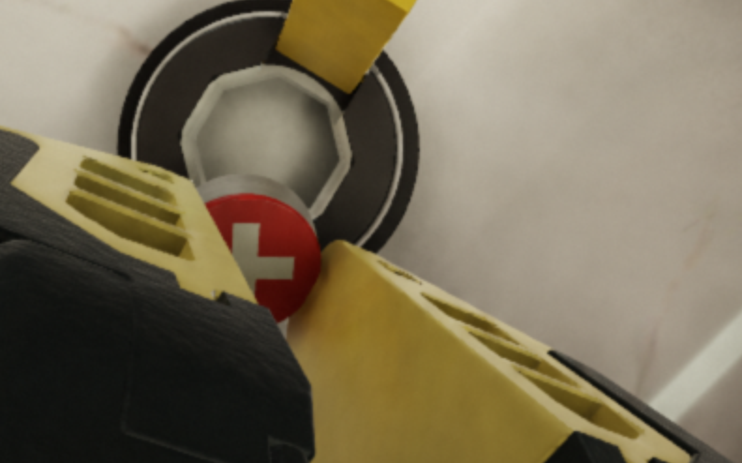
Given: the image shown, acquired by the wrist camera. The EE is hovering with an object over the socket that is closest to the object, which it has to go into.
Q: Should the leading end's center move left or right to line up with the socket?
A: Right
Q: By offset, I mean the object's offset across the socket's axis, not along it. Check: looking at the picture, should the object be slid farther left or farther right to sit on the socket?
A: Farther right
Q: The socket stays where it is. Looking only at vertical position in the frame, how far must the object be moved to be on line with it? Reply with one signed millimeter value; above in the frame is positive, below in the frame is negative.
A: +12.0 mm
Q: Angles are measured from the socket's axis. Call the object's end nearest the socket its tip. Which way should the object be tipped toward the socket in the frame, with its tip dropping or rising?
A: dropping
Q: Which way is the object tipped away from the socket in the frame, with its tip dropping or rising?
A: rising
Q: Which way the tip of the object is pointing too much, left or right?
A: It points too much to the left.
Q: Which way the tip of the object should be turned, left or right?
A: It should be turned to the right.
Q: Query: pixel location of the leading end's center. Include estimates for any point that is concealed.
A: [241, 240]
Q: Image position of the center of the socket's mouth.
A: [260, 159]
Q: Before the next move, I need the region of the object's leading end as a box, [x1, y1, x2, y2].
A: [167, 172, 314, 302]
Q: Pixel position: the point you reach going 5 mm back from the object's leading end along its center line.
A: [242, 256]
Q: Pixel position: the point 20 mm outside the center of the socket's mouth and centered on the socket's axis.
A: [255, 159]
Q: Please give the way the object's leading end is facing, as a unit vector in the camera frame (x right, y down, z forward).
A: [-0.06, -0.44, 0.90]
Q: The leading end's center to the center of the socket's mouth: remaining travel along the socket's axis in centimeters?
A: Unclear from nearly end-on: probably 0.00 to 1.00 cm. A side view would help.
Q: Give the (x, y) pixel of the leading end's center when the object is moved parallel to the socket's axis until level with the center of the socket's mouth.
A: [243, 235]
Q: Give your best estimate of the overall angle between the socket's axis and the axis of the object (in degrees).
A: 23
